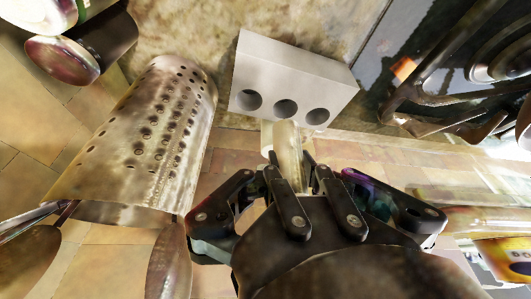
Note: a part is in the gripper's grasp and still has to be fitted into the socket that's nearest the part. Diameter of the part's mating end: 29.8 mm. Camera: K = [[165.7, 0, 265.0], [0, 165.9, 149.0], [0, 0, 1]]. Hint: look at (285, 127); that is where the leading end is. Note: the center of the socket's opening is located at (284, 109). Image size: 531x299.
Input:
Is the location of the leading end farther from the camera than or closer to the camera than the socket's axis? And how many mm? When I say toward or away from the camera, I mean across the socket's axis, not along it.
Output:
closer, 2 mm

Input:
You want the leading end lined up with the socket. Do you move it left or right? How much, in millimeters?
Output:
right, 2 mm

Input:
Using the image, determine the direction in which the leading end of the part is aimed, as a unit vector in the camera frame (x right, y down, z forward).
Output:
[-0.01, -0.86, 0.51]

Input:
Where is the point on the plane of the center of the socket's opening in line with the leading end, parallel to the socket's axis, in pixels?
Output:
(283, 108)

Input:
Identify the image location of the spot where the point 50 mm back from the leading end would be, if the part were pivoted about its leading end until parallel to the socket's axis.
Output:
(289, 166)

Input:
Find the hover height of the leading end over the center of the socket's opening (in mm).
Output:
32 mm

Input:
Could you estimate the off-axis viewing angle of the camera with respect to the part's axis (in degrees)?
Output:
52°

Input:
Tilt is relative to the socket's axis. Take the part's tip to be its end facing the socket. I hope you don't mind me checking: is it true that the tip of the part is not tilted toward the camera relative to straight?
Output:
No

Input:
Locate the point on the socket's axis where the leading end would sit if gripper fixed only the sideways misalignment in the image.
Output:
(287, 128)
